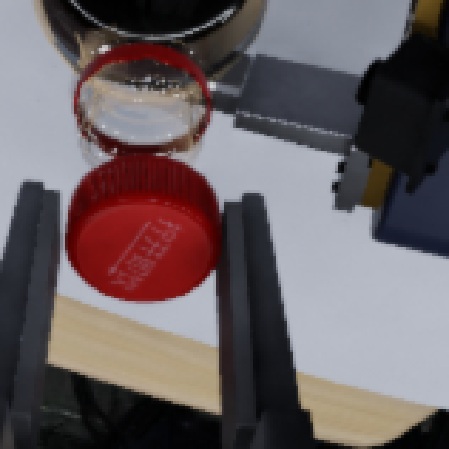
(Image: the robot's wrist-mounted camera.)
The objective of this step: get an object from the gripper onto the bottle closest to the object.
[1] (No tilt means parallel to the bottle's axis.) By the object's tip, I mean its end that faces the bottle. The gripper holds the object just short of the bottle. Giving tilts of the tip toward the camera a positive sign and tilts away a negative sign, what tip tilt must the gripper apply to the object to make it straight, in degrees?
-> +6°
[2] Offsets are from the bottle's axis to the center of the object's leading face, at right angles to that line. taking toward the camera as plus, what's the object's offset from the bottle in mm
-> -6 mm
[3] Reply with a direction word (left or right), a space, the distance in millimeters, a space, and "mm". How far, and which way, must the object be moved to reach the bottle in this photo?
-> left 2 mm
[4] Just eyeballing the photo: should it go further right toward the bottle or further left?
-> It should go further left.
